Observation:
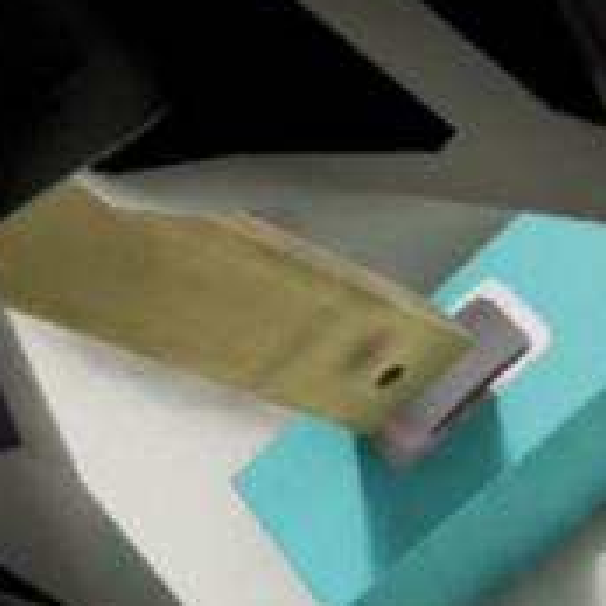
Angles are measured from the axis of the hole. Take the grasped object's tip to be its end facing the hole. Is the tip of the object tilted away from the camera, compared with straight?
Yes
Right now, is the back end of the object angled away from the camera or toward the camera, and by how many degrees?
Toward the camera, 6 degrees
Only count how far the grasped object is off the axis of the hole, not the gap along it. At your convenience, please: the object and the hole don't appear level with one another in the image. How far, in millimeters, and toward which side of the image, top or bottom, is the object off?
Toward the bottom, 2.6 mm
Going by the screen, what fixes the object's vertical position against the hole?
Bring it higher
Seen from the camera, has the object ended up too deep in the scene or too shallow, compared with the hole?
Too deep
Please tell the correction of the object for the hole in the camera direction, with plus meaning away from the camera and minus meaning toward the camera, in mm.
-3.9 mm
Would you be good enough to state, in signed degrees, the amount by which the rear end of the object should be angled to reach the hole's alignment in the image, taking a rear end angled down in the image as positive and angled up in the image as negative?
-3°
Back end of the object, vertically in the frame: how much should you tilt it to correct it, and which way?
3°, up
